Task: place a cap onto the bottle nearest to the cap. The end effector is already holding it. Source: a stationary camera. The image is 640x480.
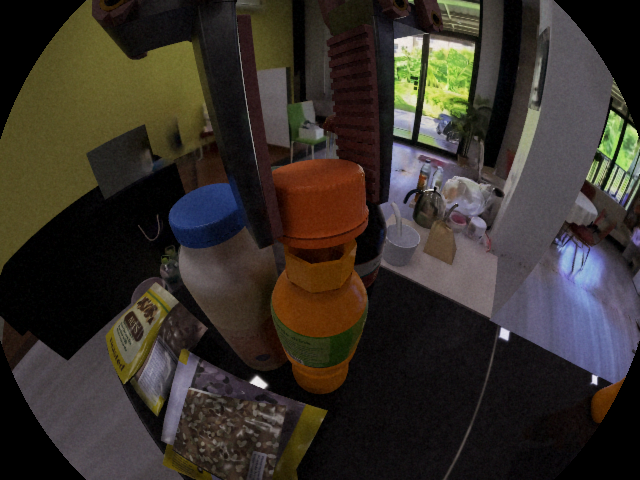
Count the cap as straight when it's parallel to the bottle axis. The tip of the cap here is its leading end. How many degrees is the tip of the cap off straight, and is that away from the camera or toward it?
9°, toward the camera

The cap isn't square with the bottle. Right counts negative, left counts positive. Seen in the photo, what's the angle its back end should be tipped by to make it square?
-5°

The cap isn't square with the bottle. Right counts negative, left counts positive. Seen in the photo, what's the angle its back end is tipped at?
5°

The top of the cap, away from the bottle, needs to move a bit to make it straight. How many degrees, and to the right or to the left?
5° to the right
